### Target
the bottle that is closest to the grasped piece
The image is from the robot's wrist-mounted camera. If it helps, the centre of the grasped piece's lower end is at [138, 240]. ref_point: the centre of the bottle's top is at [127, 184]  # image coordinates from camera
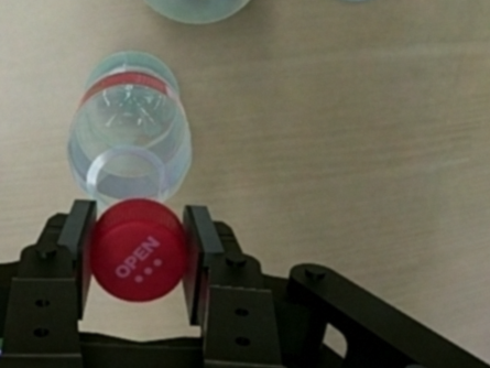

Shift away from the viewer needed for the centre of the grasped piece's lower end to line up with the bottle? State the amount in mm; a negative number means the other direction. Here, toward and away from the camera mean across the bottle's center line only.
0

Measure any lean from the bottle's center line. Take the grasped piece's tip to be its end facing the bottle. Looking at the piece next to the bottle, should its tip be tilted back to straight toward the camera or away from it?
Its tip should be tilted back toward the camera.
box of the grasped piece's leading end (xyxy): [92, 198, 185, 279]
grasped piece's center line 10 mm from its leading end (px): [138, 256]
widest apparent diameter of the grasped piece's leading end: 92 px
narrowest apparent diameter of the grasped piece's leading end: 81 px
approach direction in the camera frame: [0.02, -0.34, 0.94]
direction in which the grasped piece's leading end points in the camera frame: [0.03, -0.29, 0.96]
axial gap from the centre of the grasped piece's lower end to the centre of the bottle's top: 41 mm
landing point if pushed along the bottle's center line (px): [138, 186]
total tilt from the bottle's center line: 3°
